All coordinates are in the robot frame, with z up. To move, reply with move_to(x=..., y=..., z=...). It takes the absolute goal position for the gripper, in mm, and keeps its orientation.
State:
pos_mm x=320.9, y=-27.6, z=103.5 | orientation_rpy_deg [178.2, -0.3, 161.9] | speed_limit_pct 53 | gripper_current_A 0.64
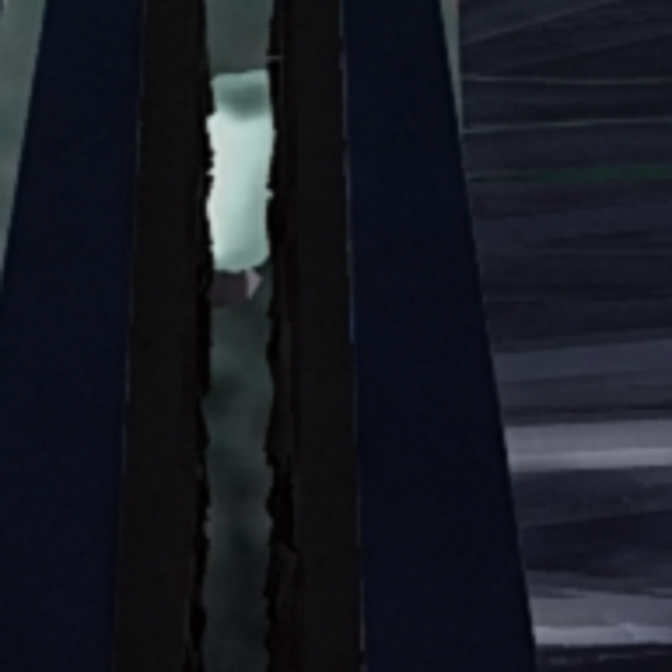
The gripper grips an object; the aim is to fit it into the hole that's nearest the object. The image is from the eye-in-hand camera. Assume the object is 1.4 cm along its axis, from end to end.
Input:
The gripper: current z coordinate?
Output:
103.5 mm
